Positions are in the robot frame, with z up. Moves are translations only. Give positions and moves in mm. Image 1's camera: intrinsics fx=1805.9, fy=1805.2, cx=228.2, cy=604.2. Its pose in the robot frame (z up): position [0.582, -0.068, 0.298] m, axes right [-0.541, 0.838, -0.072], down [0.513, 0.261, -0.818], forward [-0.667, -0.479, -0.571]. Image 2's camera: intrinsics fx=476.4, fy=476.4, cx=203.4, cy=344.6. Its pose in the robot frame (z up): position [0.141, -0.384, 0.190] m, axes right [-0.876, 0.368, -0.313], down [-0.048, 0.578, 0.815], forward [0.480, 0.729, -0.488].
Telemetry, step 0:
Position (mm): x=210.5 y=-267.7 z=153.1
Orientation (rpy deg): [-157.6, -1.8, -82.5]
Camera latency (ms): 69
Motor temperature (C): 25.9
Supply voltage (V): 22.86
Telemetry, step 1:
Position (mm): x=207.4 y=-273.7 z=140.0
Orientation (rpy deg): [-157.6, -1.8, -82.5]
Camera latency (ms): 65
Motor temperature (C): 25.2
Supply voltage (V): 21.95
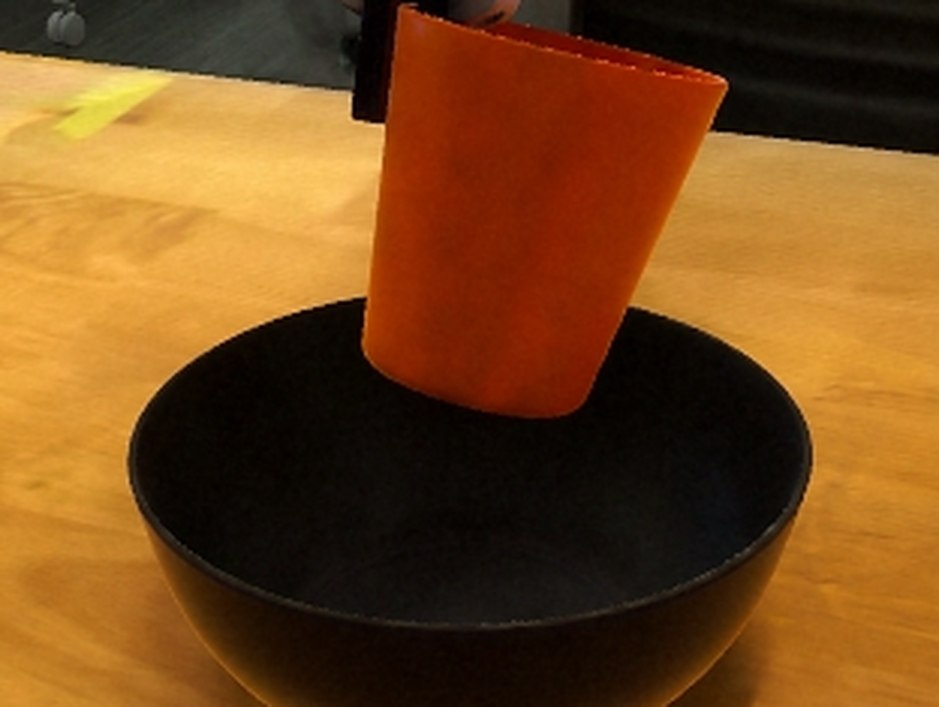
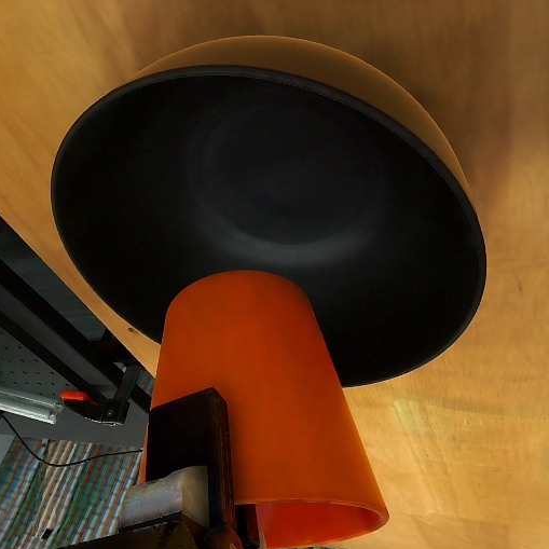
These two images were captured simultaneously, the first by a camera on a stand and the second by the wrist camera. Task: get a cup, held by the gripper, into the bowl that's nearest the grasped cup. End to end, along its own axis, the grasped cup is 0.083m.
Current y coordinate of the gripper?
-273.7
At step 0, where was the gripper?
x=210.5 y=-267.7 z=153.1
